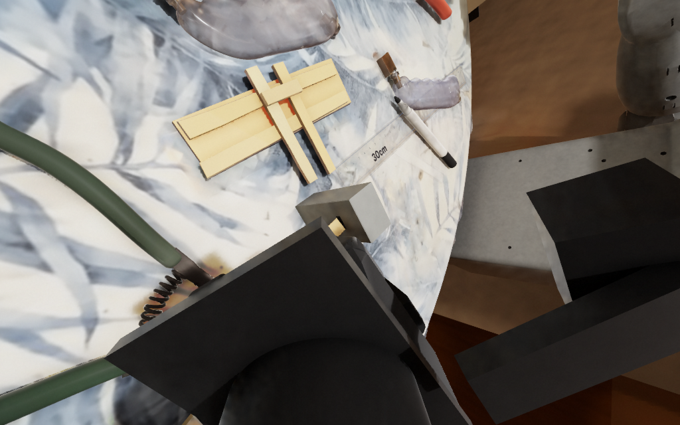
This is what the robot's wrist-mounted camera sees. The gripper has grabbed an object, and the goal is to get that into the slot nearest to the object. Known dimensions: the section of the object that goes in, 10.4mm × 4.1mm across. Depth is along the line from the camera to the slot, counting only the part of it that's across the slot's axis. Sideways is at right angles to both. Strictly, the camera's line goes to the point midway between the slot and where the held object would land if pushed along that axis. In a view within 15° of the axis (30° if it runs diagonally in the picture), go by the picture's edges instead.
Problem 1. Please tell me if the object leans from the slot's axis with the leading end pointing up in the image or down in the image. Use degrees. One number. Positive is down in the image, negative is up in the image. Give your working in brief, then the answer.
Leading end at (340, 223)
10 mm back along its center line: (331, 233)
If it were straight, that would be at (331, 231)
The difference has a component of 0.9 px down in the image
At about 1.46 px/mm, that's 0.9 / 1.46 = 0.6 mm
Its tail end leans asin(0.6 / 10) = 3° that way, so its leading end points up in the image
Final answer: -3

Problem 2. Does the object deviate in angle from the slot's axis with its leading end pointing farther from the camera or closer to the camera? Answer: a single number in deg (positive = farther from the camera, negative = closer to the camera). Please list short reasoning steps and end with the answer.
If it were straight, the object would be seen about 60° from end-on
It's seen about 68° from end-on
Its tail end leans 68 - 60 = 8° farther from the camera, so its leading end points closer to the camera
Final answer: -8
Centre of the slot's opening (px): (341, 222)
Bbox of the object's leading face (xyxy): [335, 217, 346, 229]
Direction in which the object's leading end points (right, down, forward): [0.67, -0.63, 0.40]
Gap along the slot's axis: 0.8 mm
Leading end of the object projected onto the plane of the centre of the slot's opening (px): (341, 223)
